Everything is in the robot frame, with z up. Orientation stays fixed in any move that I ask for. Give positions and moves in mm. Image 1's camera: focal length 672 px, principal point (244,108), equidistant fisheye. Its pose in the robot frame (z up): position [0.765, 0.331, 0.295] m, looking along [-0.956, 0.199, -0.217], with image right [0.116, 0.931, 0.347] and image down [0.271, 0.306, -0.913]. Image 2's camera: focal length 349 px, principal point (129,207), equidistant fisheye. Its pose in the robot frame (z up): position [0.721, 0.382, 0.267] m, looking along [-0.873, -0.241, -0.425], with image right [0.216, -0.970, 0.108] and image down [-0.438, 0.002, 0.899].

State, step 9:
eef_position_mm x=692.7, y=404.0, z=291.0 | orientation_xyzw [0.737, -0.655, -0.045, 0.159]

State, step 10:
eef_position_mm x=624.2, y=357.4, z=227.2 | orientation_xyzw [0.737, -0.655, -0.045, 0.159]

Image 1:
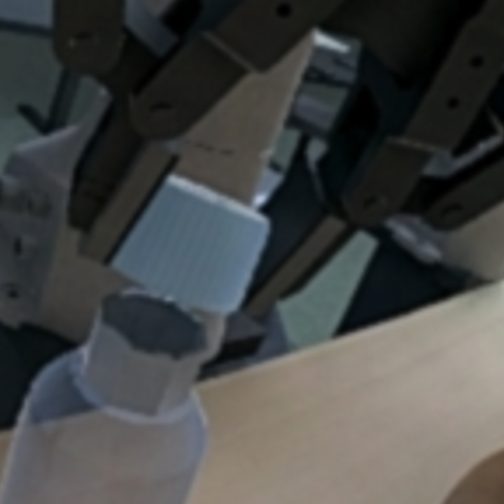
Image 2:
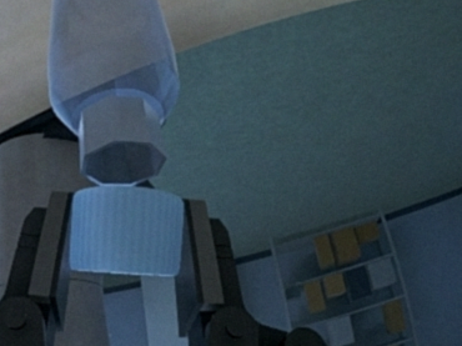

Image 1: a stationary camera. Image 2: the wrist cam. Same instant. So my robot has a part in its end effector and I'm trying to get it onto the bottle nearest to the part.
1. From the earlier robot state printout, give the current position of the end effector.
x=624.2, y=357.4, z=227.2
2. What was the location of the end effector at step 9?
x=692.7, y=404.0, z=291.0
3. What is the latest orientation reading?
[0.737, -0.655, -0.045, 0.159]
